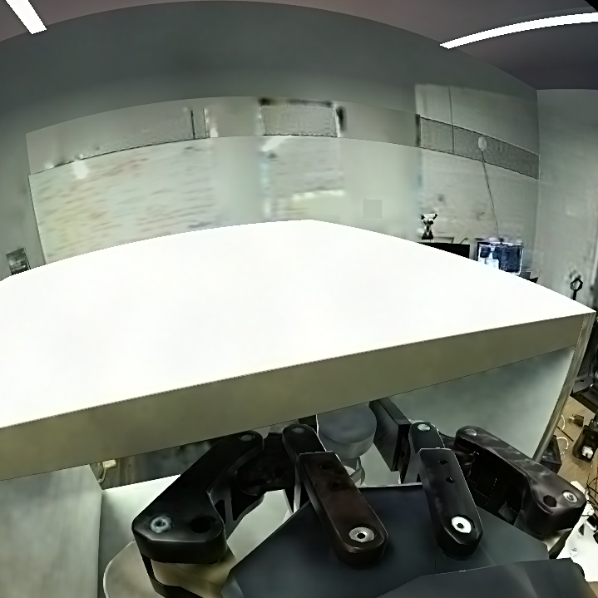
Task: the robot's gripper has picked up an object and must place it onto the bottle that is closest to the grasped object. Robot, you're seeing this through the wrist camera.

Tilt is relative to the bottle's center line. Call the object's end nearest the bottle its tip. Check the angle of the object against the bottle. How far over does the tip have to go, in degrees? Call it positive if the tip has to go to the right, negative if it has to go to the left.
+3°

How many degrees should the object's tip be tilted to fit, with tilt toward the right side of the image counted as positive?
3°

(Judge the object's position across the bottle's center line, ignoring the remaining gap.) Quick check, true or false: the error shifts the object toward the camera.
True

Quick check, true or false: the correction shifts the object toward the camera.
False

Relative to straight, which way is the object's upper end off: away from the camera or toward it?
Its upper end is off toward the camera.

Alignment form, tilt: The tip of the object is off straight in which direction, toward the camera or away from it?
The tip is off straight by 10° away from the camera.
